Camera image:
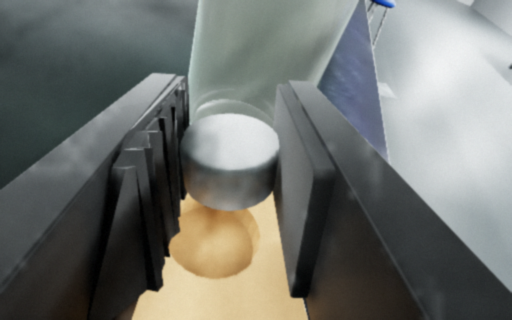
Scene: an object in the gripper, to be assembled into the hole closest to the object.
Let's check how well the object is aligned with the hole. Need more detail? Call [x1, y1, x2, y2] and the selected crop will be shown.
[100, 110, 310, 320]
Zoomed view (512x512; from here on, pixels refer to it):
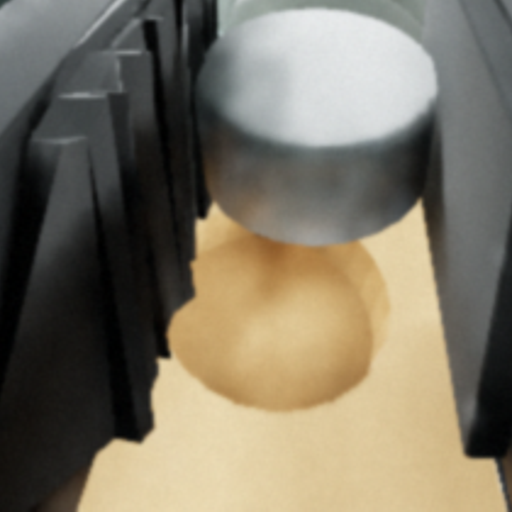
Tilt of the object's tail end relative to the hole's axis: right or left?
left
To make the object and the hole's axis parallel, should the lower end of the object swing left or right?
left
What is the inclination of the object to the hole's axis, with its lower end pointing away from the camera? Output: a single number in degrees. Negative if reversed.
-4
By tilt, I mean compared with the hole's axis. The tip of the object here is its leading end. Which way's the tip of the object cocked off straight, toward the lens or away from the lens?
Toward
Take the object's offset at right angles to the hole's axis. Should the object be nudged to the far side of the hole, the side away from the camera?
No
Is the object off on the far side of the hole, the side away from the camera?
Yes
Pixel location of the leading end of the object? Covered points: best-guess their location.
(316, 168)
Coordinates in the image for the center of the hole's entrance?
(279, 295)
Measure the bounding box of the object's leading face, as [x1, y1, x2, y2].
[204, 102, 426, 252]
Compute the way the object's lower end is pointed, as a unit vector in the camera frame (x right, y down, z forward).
[-0.07, 0.78, 0.62]
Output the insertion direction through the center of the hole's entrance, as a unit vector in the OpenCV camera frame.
[-0.28, 0.69, 0.67]
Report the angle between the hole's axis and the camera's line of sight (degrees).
32°
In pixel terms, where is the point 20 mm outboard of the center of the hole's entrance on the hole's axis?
(313, 200)
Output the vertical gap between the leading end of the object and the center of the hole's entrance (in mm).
20 mm
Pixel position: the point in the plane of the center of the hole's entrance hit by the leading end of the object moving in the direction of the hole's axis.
(282, 267)
